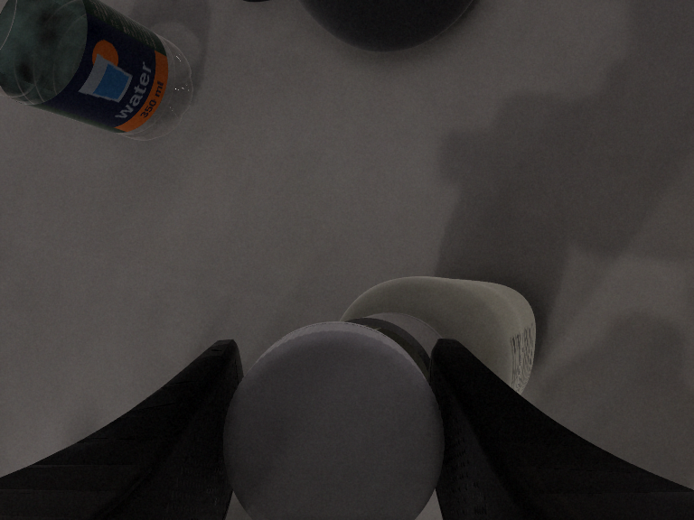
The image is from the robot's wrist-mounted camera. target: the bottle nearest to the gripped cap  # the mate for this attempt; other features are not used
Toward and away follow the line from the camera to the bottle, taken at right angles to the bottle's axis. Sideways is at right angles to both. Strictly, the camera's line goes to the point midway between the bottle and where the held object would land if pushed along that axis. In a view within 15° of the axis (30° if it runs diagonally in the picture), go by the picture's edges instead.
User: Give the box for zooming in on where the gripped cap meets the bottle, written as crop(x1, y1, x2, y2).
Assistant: crop(150, 170, 500, 520)
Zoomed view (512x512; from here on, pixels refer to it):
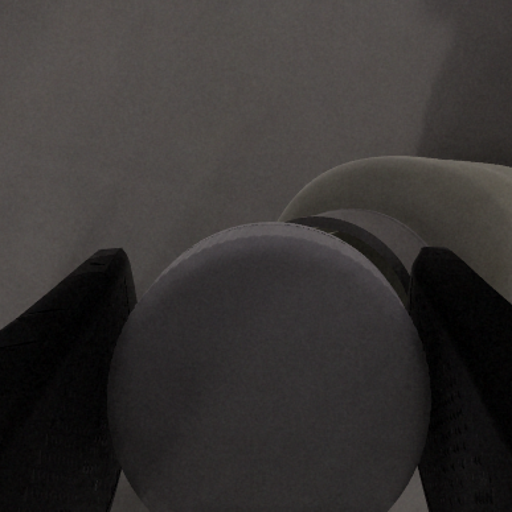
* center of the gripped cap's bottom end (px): (271, 364)
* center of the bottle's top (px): (318, 324)
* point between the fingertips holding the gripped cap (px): (272, 309)
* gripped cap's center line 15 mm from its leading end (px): (269, 395)
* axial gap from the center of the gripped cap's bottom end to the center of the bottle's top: 16.8 mm
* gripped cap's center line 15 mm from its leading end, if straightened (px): (222, 391)
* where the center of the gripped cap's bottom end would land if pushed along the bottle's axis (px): (314, 341)
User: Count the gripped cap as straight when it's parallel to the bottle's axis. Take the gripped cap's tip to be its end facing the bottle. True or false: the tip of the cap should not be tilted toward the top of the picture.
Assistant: True
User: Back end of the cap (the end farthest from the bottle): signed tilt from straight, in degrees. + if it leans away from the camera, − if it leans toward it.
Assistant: -19.1°
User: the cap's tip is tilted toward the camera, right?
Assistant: no
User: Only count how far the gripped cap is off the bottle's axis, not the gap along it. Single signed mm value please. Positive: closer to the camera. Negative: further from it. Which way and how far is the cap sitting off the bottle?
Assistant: -1.8
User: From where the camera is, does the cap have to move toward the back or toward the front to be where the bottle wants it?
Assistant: front
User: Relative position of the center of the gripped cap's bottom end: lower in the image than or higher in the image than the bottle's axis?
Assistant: lower
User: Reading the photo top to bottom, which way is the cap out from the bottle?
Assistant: Toward the bottom
